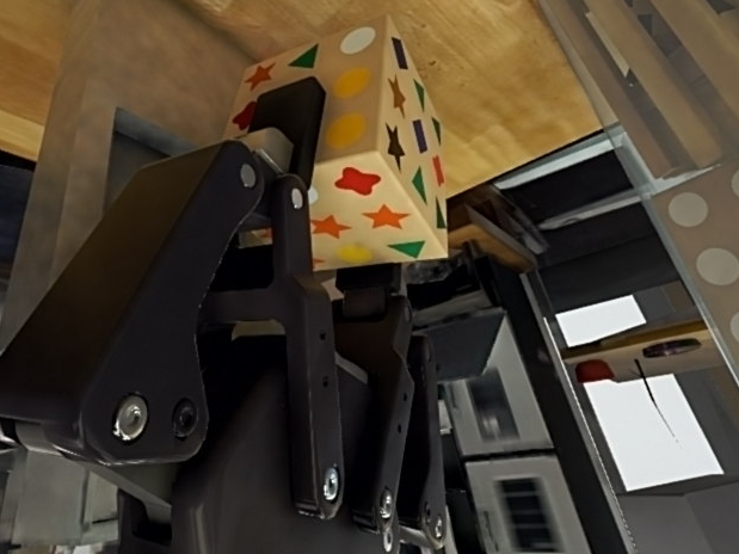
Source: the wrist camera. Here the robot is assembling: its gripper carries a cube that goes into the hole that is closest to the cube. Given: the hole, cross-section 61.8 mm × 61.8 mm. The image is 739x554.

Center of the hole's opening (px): [184, 209]
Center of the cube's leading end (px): [269, 171]
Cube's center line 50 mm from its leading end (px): [396, 141]
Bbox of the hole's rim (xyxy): [94, 104, 250, 309]
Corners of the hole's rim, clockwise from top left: [115, 104], [241, 168], [250, 309], [94, 272]
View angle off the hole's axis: 47 deg
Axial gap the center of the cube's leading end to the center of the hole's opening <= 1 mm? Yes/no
No
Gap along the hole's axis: 22.4 mm
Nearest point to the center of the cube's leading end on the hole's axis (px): [227, 183]
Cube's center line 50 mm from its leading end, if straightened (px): [383, 106]
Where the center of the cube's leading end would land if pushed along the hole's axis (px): [228, 195]
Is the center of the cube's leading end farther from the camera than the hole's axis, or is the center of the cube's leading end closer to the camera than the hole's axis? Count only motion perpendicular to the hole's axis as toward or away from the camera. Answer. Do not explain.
Farther
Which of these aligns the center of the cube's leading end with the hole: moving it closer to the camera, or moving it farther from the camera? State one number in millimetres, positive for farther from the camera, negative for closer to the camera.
-26.0
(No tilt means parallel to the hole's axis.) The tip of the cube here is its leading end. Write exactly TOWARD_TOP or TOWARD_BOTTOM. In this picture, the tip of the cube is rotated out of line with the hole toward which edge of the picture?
TOWARD_TOP
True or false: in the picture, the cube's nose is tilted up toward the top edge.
True
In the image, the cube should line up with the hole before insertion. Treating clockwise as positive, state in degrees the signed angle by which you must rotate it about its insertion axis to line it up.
-12°
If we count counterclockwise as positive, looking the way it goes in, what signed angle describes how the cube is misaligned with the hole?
-12°
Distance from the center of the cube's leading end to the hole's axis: 26.2 mm
